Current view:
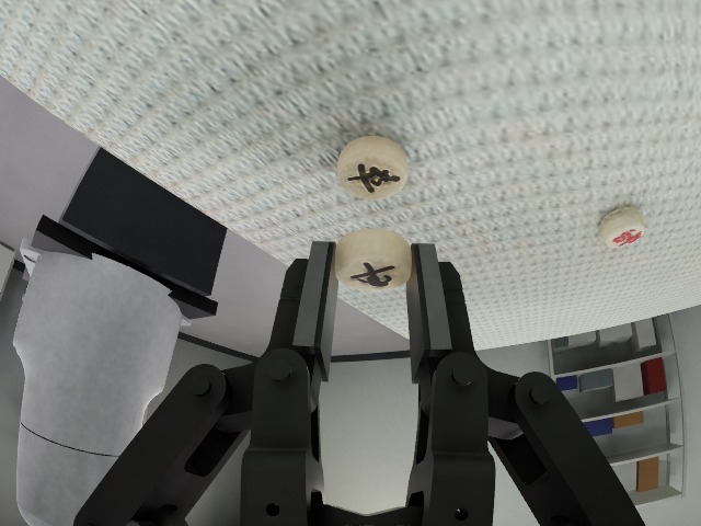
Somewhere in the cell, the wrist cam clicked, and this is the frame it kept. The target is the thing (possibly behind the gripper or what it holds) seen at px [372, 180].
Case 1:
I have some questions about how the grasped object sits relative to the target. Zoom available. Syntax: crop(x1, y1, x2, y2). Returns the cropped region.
crop(290, 120, 470, 300)
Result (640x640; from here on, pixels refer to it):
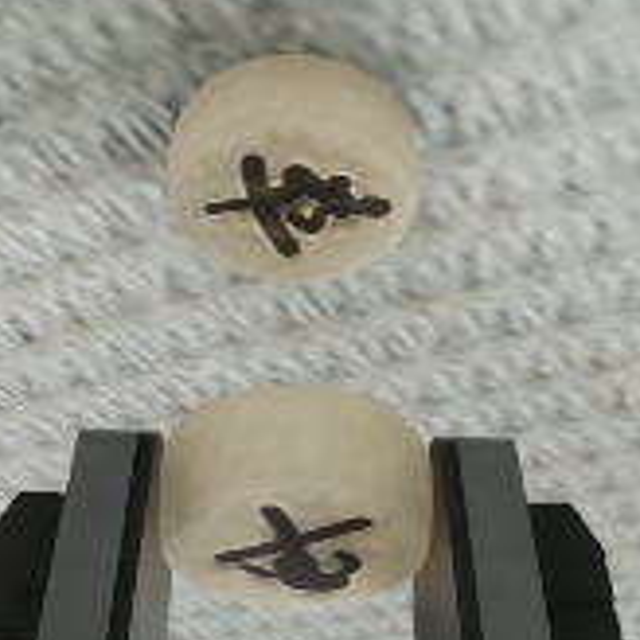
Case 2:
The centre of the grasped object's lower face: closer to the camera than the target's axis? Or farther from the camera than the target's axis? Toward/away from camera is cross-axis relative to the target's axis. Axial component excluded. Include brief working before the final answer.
Leading end at (295, 450), target at (293, 213)
Gap along the axis ≈ 22.7 mm
Pushed straight on, it lands at (299, 255)
Its miss has a component of 41.3 px farther from the camera
Scale that way ≈ 6.47 px/mm
Offset = 41.3 / 6.47 = 6.4 mm
Answer: farther
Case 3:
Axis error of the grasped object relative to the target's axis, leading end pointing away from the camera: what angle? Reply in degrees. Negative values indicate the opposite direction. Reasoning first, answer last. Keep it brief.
If it were straight, the grasped object would be seen about 60° from end-on
It's seen about 59° from end-on
Its back end leans 60 - 59 = 1° closer to the camera, so its leading end points farther from the camera
Answer: 1
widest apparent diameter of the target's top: 243 px
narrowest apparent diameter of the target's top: 159 px
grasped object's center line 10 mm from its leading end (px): (294, 550)
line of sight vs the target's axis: 49°
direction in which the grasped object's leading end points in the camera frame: [0.04, -0.88, 0.47]
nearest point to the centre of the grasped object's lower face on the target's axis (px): (288, 413)
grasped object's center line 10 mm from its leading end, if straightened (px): (292, 551)
